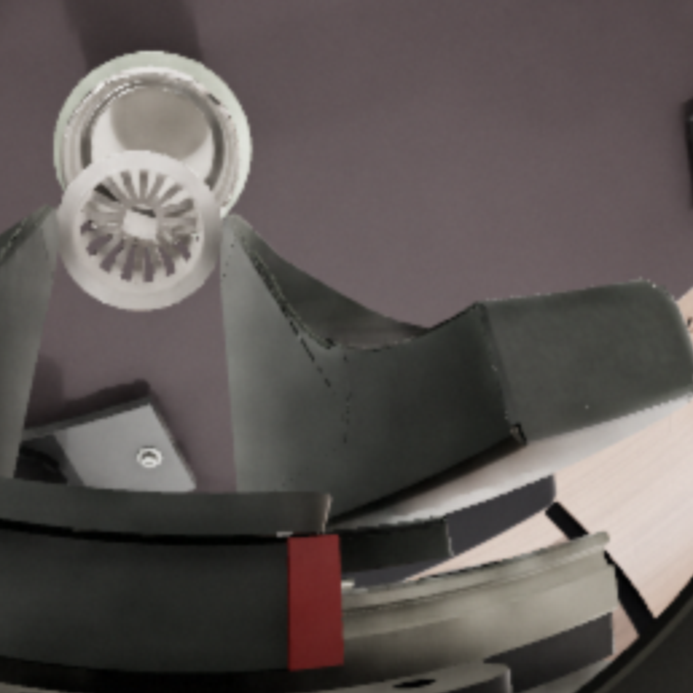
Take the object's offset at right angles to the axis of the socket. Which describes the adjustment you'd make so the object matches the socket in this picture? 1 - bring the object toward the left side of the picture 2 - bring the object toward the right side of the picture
2
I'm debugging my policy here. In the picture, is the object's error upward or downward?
Downward
